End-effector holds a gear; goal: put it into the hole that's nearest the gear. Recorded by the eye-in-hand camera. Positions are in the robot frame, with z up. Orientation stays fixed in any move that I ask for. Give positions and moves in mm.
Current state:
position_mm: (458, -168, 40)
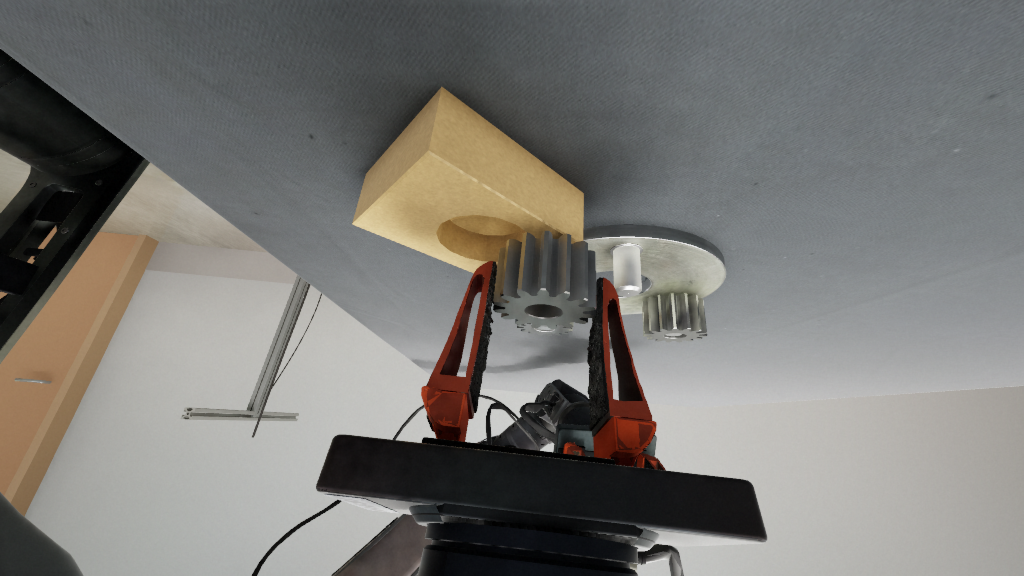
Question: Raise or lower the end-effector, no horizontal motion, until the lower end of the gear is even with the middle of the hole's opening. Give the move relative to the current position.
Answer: (0, 0, -7)
